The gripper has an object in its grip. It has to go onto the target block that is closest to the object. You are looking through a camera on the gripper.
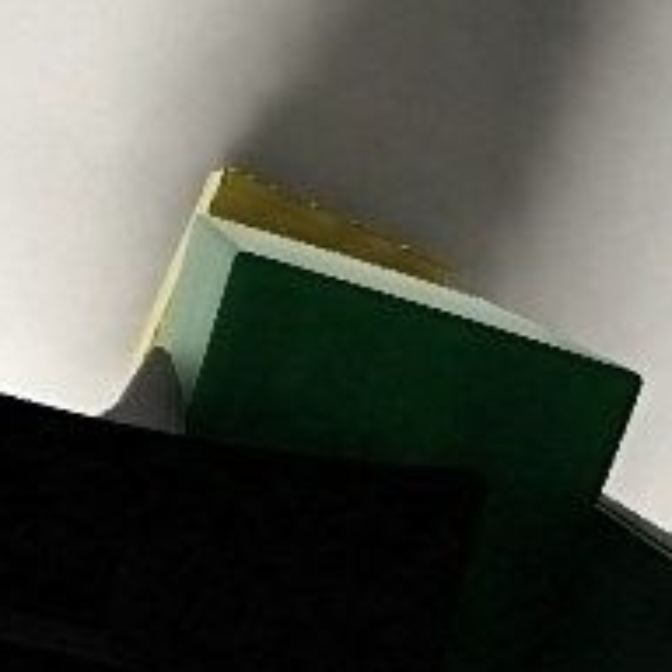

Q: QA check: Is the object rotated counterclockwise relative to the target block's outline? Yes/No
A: Yes
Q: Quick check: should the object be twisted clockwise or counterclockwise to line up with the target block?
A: clockwise
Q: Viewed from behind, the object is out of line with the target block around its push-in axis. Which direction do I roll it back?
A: Clockwise
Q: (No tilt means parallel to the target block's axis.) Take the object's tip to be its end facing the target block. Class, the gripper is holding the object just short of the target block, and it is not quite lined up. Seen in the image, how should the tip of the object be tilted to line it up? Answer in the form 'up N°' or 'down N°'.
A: down 3°
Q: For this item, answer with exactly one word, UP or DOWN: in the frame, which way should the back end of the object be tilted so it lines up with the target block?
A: UP
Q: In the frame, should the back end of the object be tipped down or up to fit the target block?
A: up
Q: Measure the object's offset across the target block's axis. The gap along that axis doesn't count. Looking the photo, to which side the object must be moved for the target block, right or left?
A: Right
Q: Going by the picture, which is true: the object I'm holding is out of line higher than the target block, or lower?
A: lower
